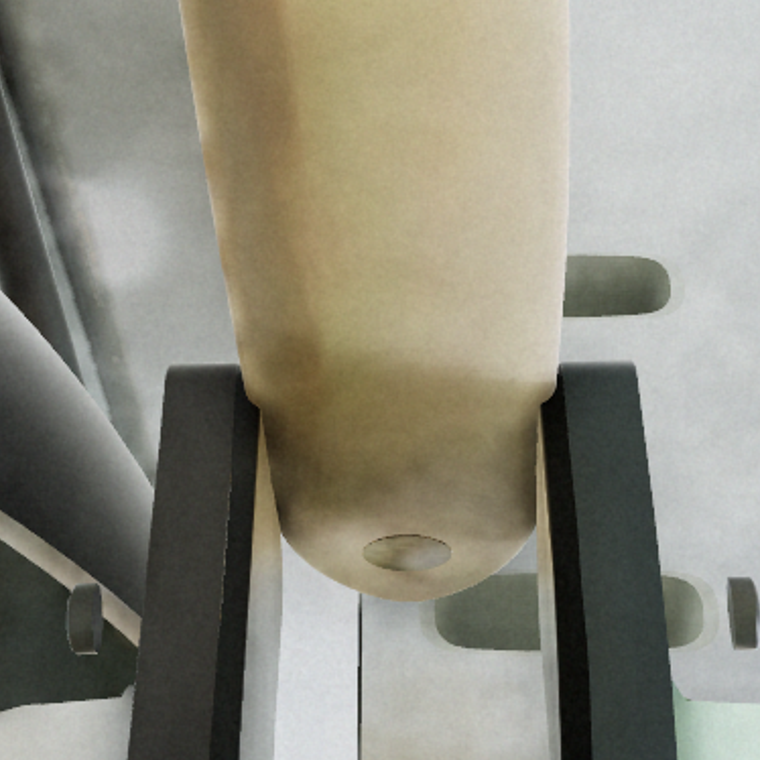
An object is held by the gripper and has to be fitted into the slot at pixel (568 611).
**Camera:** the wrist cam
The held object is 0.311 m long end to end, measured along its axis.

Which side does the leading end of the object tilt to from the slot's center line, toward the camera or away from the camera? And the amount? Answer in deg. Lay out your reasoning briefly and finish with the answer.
If it were straight, the object would be seen about 31° from end-on
It's seen about 23° from end-on
Its rear end leans 31 - 23 = 8° toward the camera, so its leading end points away from the camera
Final answer: Away, 8°
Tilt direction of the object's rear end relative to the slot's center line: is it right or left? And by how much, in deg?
Left, 1°
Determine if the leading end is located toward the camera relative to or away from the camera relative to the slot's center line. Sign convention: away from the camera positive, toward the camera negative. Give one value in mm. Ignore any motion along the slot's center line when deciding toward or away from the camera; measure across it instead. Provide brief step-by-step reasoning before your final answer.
Leading end at [410, 567], slot at [568, 611]
Gap along the axis ≈ 12.1 mm
Pushed straight in, it lands at [413, 648]
Its miss has a component of 41.5 px toward the camera
Scale that way ≈ 11.2 px/mm
Offset = 41.5 / 11.2 = 3.7 mm
Final answer: -3.7
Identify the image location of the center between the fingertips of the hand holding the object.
[404, 447]
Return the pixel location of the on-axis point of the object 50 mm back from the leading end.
[381, 233]
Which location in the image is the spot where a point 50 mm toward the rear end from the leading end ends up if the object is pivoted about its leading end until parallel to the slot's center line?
[394, 131]
